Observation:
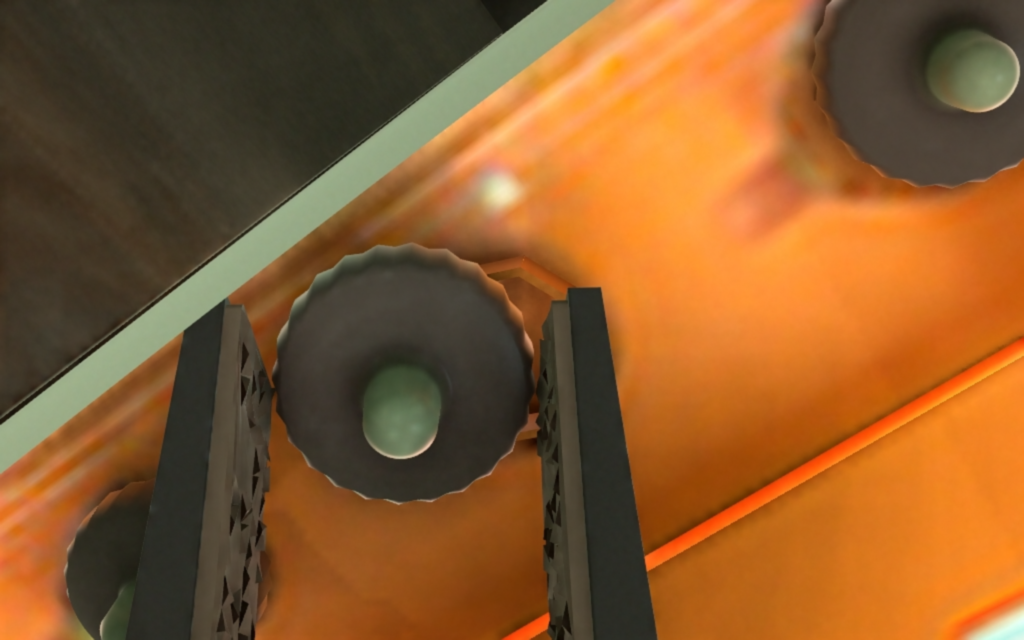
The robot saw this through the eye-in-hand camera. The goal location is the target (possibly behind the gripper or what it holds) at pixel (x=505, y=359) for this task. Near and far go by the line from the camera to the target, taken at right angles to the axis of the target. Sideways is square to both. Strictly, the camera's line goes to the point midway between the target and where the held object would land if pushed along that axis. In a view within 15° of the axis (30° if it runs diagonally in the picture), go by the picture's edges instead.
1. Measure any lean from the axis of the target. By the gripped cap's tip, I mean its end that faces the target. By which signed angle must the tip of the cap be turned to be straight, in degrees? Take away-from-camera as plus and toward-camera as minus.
-5°

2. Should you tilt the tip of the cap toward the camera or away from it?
toward

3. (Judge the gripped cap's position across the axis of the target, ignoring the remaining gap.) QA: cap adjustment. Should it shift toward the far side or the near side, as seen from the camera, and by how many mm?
Far side, 1.2 mm

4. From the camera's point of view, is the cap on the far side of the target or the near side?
The near side

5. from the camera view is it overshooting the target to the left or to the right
to the left

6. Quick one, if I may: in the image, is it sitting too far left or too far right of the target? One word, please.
left

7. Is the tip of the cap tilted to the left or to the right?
The tip is tilted to the left.

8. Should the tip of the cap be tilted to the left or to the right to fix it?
The tip should be tilted to the right.

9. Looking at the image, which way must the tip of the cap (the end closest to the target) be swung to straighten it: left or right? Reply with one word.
right
